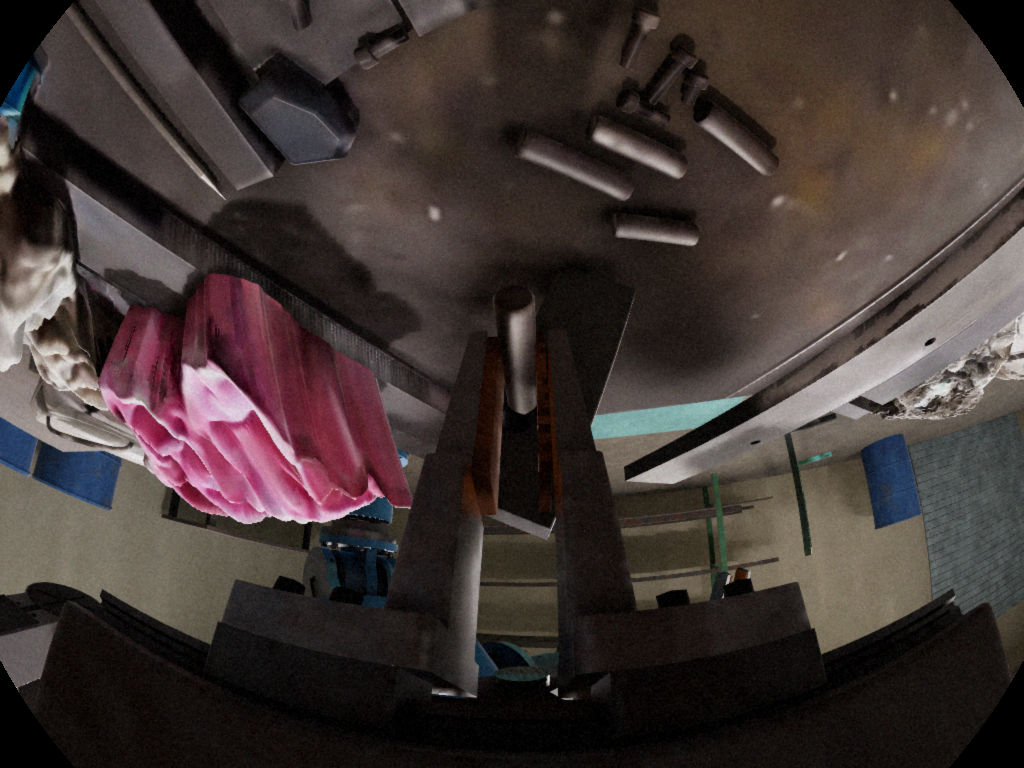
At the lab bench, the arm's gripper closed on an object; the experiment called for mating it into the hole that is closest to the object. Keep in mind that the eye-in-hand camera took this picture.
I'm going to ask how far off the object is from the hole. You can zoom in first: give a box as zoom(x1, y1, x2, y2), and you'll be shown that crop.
zoom(490, 330, 600, 440)
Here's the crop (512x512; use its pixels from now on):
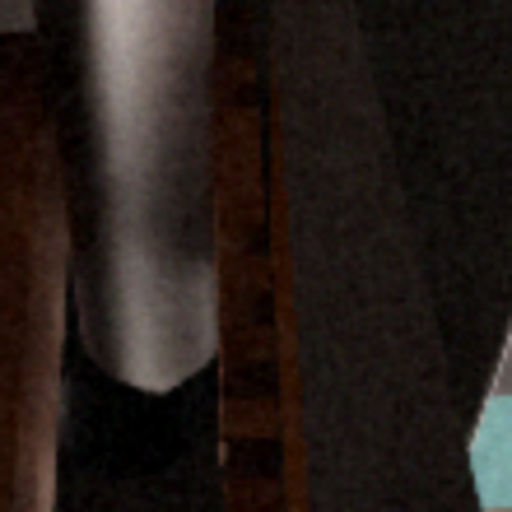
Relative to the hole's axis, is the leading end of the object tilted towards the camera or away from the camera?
Towards
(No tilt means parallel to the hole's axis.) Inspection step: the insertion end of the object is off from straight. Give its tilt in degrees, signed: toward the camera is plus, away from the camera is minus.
7°
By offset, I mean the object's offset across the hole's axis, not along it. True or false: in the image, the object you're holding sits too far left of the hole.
False
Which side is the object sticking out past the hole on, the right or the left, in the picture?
right
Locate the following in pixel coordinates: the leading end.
[156, 376]
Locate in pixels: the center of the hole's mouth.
[128, 409]
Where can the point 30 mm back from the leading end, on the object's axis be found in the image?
[127, 56]
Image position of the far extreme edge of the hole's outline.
[123, 342]
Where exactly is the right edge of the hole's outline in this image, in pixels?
[202, 403]
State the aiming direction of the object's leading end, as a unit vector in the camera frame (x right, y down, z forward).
[0.07, 0.57, 0.82]
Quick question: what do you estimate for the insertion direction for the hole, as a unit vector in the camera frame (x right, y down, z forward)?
[0.05, 0.47, 0.88]
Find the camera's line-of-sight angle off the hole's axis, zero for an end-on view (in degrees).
23°
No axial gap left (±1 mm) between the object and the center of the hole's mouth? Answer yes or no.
No
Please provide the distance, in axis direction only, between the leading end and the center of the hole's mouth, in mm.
4.8 mm
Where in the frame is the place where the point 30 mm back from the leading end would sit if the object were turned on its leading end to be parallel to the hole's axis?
[140, 116]
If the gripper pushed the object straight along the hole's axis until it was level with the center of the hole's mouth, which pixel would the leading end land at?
[158, 407]
